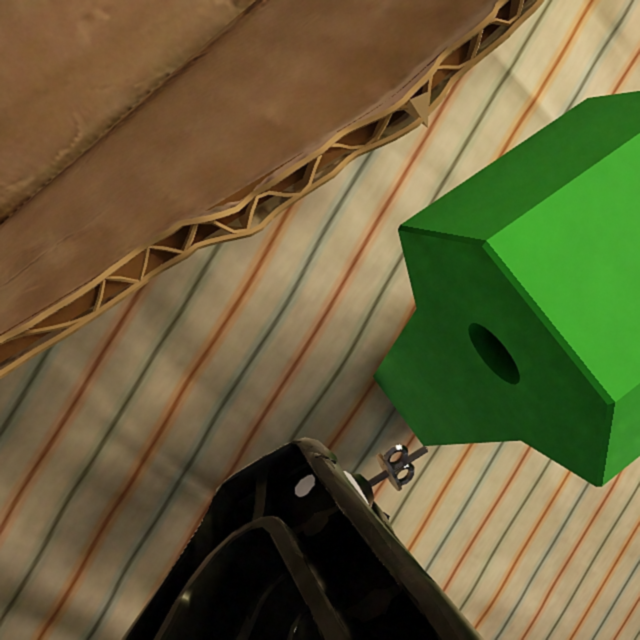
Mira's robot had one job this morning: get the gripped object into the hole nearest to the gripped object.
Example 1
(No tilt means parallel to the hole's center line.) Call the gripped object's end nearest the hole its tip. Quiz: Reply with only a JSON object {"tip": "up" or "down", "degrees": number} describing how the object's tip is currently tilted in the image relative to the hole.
{"tip": "down", "degrees": 5}
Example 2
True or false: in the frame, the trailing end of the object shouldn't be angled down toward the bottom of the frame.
False
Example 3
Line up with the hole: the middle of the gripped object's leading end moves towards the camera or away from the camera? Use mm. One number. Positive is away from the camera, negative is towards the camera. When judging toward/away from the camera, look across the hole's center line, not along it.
0.3
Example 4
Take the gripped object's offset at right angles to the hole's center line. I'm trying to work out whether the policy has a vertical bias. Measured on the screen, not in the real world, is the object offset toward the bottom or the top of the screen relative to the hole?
Bottom
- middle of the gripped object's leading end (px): (427, 447)
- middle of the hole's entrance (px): (493, 353)
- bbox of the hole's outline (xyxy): [468, 323, 519, 384]
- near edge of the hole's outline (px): (503, 345)
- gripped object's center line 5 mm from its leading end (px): (391, 470)
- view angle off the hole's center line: 71°
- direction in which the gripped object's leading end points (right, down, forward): [0.86, -0.49, 0.17]
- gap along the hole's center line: 13.5 mm
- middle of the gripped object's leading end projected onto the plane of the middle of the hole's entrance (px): (516, 381)
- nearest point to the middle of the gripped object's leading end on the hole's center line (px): (405, 418)
